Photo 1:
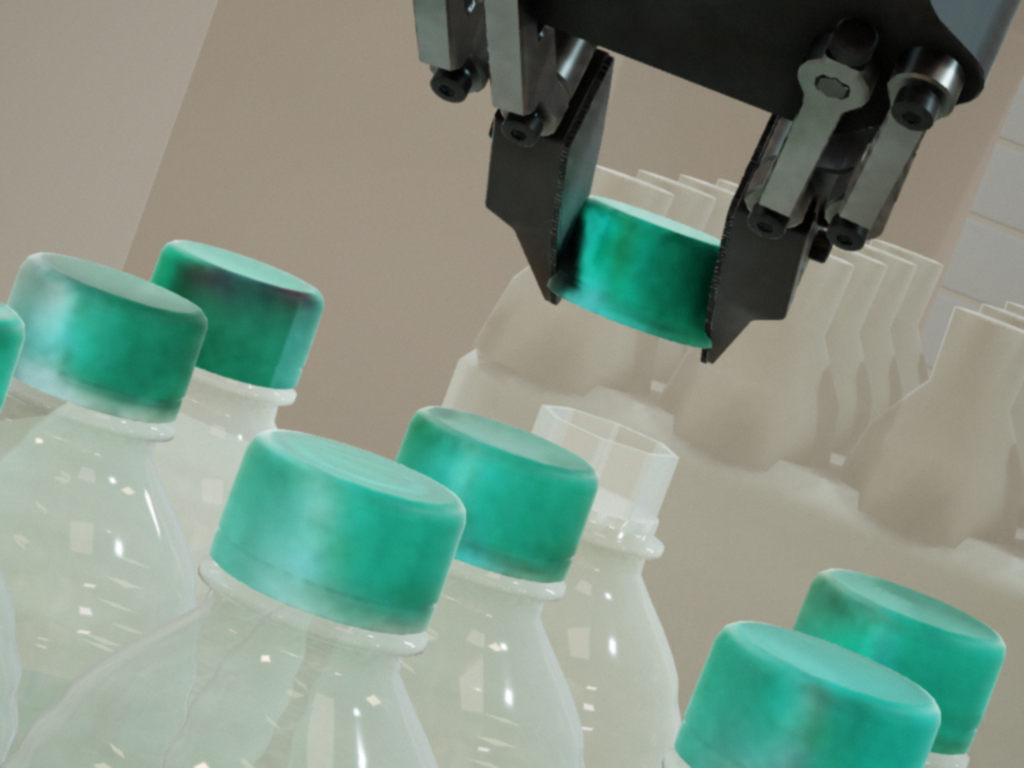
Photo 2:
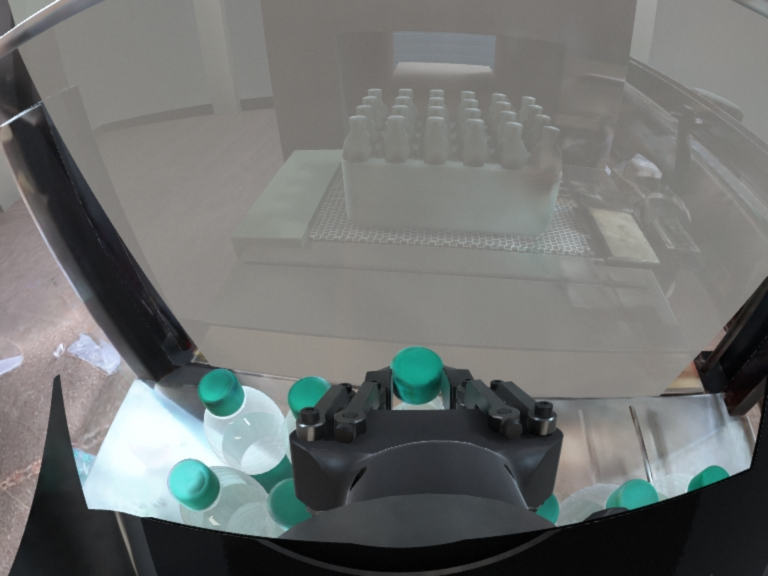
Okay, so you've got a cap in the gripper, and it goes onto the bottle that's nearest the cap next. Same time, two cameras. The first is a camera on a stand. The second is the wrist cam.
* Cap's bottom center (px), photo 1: [629, 318]
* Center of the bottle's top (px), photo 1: [610, 430]
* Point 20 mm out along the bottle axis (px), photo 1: [651, 323]
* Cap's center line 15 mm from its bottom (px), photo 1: [659, 237]
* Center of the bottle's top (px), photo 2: [422, 404]
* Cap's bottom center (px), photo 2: [416, 383]
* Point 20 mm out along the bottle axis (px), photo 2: [423, 387]
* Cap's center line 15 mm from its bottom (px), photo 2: [417, 368]
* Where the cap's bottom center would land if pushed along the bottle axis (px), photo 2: [415, 399]
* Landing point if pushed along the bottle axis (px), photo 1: [590, 420]
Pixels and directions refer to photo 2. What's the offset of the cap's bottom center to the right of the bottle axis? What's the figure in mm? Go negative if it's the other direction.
-4.6
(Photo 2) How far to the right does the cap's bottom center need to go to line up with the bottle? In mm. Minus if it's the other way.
+4.6
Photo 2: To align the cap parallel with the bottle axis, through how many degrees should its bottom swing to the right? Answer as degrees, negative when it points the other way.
0
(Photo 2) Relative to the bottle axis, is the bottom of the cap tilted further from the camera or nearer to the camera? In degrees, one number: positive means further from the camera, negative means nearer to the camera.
0
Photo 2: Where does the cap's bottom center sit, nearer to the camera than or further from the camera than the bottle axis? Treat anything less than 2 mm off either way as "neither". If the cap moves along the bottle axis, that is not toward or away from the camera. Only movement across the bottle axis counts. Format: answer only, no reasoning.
Further
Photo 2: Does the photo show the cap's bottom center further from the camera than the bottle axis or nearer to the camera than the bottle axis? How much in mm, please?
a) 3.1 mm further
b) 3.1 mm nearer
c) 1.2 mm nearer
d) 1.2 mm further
a
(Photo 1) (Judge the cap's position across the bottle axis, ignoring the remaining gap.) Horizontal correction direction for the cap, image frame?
right
